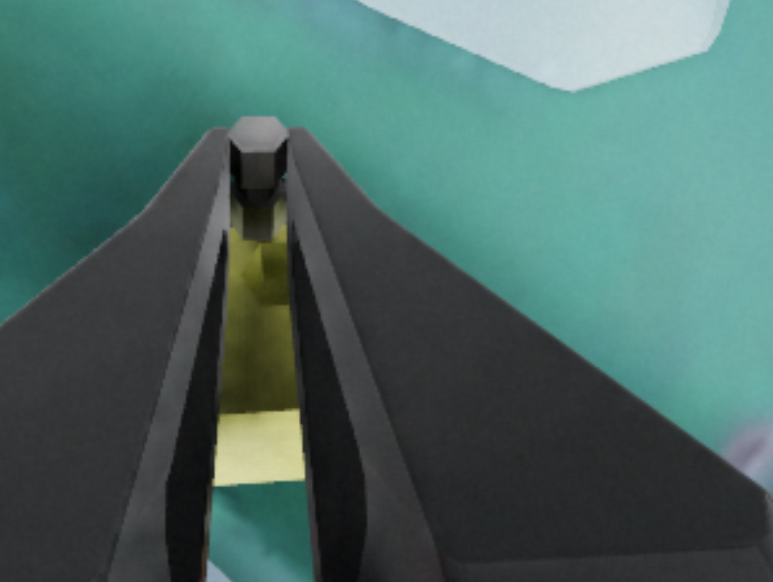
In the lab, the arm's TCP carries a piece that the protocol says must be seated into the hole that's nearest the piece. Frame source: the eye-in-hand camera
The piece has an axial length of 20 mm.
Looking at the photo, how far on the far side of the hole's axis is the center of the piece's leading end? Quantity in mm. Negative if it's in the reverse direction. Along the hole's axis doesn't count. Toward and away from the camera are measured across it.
6.6
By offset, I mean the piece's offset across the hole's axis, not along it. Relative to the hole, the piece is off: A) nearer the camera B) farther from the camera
B
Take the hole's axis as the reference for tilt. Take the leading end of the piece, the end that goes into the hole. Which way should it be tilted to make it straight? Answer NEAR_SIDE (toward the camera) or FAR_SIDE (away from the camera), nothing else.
FAR_SIDE
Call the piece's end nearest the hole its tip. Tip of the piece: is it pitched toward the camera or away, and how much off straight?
Toward, 8°
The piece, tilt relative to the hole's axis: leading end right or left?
left
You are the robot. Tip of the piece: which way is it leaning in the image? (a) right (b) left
b
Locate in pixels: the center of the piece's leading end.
(257, 222)
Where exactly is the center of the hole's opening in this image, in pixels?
(279, 272)
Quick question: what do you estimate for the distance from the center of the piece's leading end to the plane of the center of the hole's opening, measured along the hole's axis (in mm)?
5.3
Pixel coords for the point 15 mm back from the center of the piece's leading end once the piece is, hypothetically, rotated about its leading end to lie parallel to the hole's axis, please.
(251, 165)
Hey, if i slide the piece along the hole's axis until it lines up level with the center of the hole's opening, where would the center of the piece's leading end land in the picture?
(259, 240)
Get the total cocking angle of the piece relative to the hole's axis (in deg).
9
